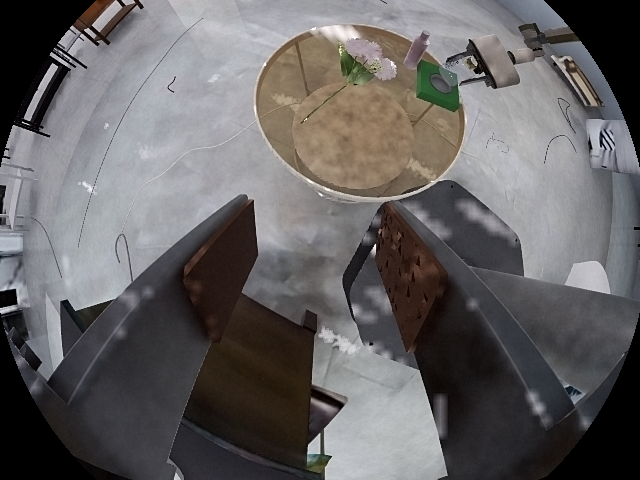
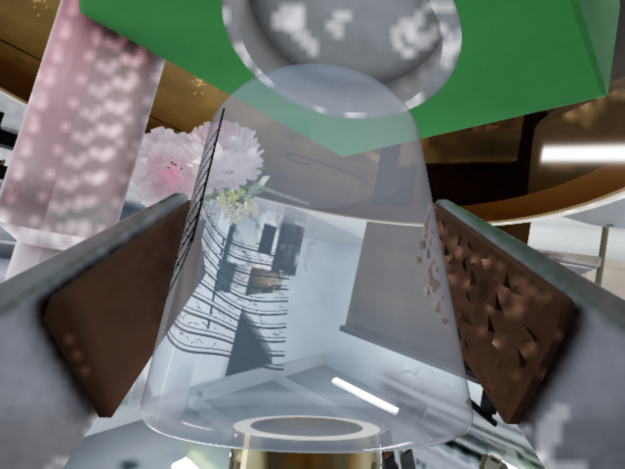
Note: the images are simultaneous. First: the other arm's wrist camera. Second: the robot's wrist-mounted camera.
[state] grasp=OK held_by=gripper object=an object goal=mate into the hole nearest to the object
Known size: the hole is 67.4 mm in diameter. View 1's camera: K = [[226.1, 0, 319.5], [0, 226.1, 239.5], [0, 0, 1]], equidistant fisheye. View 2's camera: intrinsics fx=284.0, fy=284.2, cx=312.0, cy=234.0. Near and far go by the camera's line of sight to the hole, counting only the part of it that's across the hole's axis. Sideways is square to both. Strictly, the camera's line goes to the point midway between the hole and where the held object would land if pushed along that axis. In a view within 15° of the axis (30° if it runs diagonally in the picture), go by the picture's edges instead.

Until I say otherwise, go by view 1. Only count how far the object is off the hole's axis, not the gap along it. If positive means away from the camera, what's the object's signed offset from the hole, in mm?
-0.6 mm
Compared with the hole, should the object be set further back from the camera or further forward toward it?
Further back
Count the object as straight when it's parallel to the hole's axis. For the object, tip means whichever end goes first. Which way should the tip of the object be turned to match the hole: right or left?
Right
